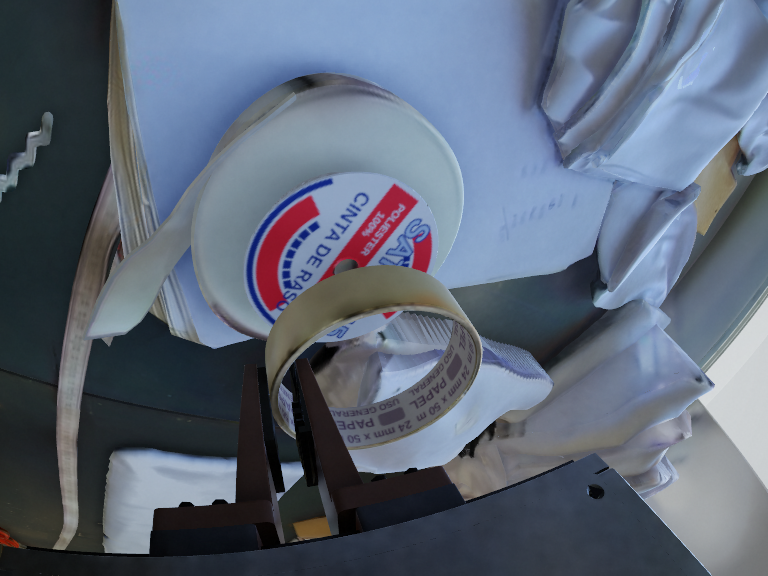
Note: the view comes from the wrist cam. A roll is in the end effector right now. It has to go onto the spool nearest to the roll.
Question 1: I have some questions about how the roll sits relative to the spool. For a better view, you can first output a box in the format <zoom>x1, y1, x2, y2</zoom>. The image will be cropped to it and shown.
<zoom>150, 150, 530, 530</zoom>
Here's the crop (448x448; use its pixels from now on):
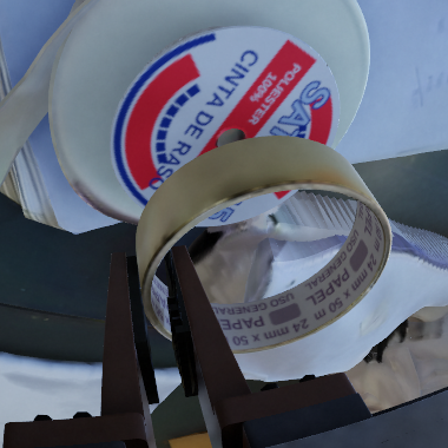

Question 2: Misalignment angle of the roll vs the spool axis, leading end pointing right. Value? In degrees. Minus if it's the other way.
3

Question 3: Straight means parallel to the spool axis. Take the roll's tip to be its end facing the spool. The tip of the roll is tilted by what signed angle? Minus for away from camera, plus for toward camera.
-5°

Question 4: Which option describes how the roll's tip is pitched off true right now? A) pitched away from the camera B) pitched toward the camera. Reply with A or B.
A

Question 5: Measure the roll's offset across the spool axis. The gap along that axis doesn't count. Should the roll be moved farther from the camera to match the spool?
No

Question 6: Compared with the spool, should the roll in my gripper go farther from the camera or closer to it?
It should go closer to the camera.
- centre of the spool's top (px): [232, 141]
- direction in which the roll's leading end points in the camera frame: [-0.29, -0.58, 0.76]
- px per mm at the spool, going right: 3.0
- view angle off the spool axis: 40°

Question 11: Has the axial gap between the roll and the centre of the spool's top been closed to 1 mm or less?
no
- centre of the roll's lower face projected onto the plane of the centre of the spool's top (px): [237, 195]
